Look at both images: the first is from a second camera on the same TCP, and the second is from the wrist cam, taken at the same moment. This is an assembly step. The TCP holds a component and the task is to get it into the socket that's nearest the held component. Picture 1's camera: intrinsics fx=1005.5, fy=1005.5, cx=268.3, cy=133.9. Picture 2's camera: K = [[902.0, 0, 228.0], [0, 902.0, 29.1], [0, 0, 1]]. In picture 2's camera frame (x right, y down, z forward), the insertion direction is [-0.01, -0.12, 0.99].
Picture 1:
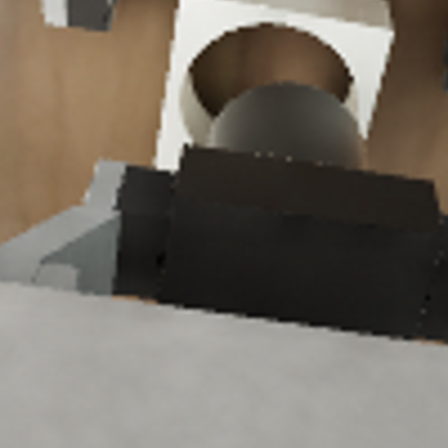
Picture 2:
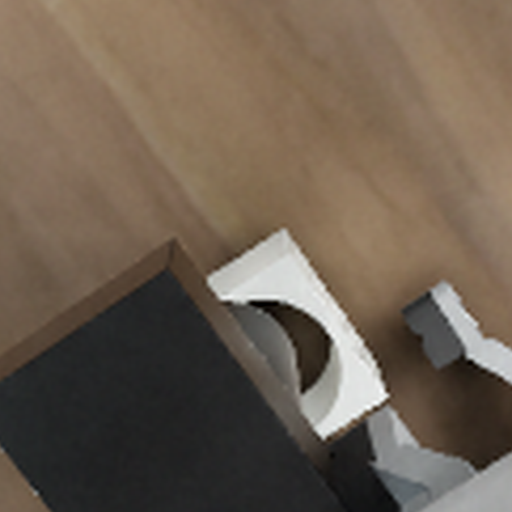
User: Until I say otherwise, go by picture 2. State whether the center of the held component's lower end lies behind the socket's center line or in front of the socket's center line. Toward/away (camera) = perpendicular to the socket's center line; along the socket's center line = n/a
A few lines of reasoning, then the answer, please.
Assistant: Picture 2: leading end at (226, 366), socket at (263, 374)
Picture 1: leading end at (286, 149), socket at (268, 105)
Let g be the gap along the axis, d the offset away from picture 2's camera, and s the offset to the right in picture 2
s ≈ -9.6 mm
In picture 2 it looks -2.7 mm out along the axis: 0.47 g + 0.88 d + 0.04 s = -2.7
In picture 1 it looks 9.9 mm out along the axis: 0.46 g - 0.7 d - 0.55 s = 9.9
Solving: g = 3.3 mm, d = -4.4 mm
So: In front
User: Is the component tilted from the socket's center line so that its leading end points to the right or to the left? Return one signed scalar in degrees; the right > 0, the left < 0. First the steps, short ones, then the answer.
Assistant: Leading end at (226, 366)
50 mm back along its center line: (223, 485)
If it were straight, that would be at (227, 488)
The difference has a component of 3.5 px to the left
At about 4.94 px/mm, that's 3.5 / 4.94 = 0.7 mm
Its tail end leans asin(0.7 / 50) = 1° that way, so its leading end points to the right
So: 1
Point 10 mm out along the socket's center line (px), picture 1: (267, 126)
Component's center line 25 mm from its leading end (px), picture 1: (284, 211)
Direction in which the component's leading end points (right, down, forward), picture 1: [0.03, -0.50, 0.86]
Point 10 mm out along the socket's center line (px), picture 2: (265, 394)
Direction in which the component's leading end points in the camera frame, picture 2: [0.01, -0.11, 0.99]
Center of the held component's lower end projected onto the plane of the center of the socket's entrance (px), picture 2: (226, 360)
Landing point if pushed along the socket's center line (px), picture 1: (286, 142)
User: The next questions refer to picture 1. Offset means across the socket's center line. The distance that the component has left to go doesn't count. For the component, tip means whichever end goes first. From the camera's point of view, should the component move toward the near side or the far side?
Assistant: Toward the near side.
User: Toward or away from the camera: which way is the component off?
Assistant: Away from the camera
